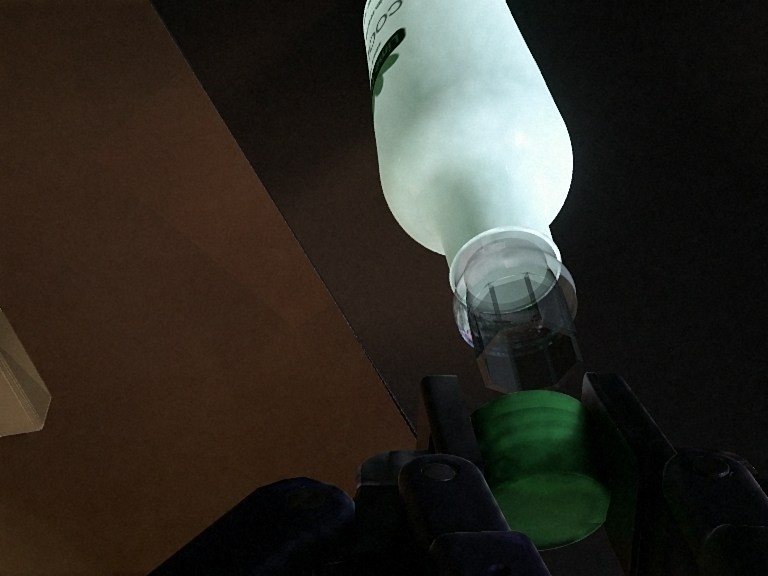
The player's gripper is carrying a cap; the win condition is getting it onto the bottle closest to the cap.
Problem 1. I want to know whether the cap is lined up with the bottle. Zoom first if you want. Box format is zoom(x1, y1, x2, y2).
zoom(360, 286, 650, 576)
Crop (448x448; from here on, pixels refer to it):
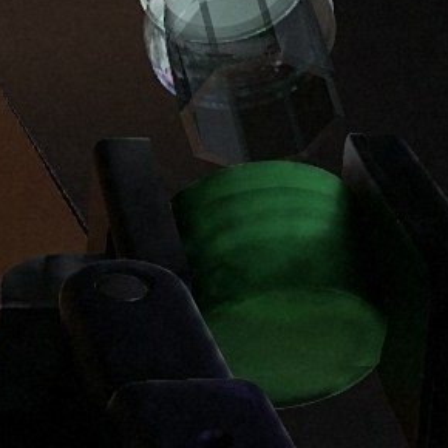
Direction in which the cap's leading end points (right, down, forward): [-0.04, -0.69, 0.72]
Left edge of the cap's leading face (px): (149, 246)
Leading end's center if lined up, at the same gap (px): (288, 203)
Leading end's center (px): (255, 225)
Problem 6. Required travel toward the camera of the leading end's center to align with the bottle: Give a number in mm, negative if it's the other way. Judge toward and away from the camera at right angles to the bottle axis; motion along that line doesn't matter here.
2.5
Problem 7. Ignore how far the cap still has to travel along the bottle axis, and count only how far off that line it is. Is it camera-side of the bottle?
No.
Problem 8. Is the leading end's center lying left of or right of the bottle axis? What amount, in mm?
Left, 4.3 mm
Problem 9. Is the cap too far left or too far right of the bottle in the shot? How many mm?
Left, 4.3 mm
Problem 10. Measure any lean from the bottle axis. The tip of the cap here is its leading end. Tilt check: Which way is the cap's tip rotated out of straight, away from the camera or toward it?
The tip is rotated 3° toward the camera.
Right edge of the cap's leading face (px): (364, 204)
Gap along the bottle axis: 14.9 mm
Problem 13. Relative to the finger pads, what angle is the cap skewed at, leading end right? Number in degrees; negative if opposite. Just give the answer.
-1
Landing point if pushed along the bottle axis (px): (233, 136)
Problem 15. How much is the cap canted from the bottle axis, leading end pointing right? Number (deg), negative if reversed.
3
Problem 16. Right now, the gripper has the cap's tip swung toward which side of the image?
Right
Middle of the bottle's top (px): (263, 114)
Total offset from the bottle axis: 5.0 mm
